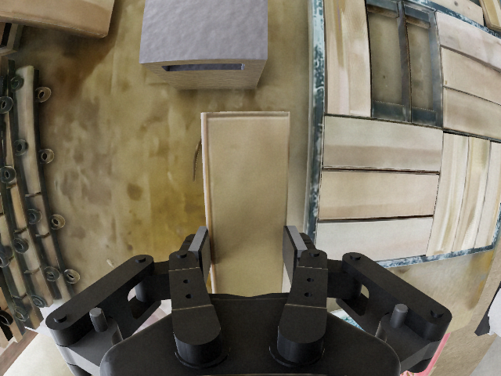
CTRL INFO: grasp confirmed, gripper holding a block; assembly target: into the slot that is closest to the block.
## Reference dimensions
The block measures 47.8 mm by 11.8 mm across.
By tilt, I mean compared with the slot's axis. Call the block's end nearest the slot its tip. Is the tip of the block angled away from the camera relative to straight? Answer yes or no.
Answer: no
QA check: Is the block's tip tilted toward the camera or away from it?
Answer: The tip is tilted 5° toward the camera.
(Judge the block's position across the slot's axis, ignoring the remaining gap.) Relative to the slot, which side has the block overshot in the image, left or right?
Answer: Right
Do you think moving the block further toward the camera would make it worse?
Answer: Yes
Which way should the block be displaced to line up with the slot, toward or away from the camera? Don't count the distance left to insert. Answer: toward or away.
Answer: away
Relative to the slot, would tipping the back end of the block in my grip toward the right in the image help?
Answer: No
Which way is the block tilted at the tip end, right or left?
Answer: Left
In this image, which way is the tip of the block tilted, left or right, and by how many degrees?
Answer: Left, 2 degrees
